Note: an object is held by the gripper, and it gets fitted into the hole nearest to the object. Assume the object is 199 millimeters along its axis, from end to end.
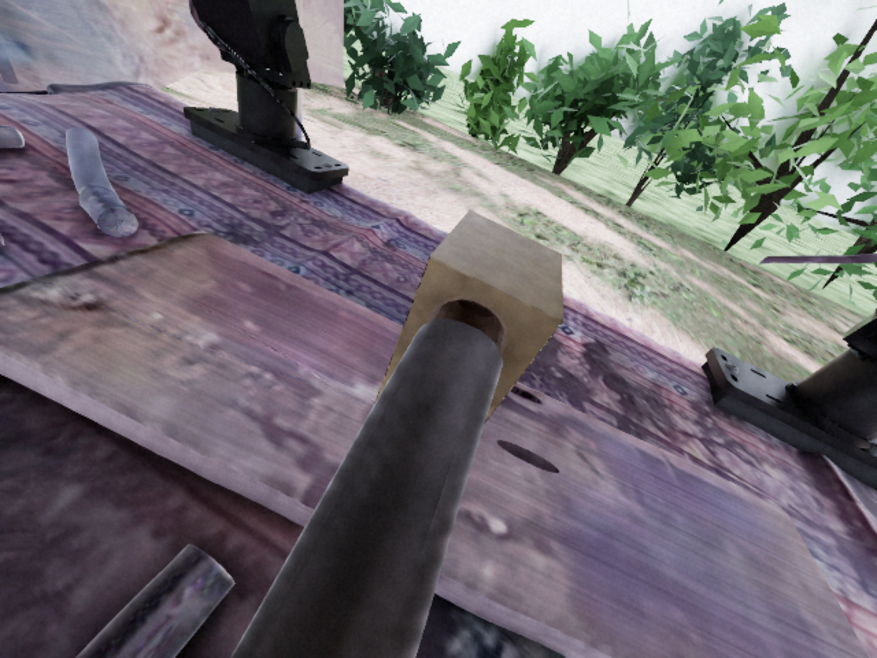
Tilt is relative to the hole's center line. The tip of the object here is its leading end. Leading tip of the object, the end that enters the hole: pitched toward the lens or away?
Toward the lens
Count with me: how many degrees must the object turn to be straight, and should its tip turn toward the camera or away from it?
12 degrees, away from the camera.
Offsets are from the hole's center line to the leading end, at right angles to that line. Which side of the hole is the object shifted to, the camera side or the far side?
The camera side, 10.6 mm.
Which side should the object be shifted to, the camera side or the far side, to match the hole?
The far side, 10.6 mm.
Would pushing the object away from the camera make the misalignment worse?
No
